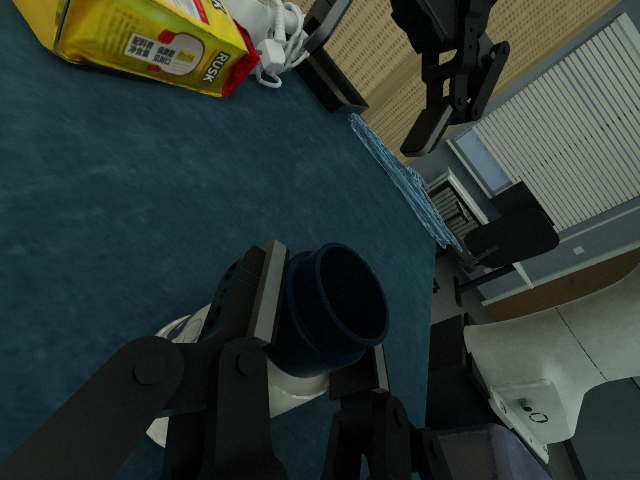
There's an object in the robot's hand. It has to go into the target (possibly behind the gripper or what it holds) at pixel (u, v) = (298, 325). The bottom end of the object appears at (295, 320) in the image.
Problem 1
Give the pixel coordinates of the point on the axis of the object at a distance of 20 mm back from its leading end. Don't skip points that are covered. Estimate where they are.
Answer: (332, 301)

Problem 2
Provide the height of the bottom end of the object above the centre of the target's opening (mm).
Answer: 5.1

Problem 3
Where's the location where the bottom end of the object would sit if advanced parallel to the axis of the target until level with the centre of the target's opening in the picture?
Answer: (287, 325)

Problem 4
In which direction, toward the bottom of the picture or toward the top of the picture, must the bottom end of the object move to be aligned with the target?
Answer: down

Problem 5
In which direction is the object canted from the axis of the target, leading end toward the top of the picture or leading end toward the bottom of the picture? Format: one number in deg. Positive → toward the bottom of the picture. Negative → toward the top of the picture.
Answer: -1

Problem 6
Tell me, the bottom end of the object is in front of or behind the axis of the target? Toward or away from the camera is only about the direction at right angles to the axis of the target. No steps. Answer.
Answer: in front

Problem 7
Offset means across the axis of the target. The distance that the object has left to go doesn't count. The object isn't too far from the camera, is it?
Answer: No, it isn't.
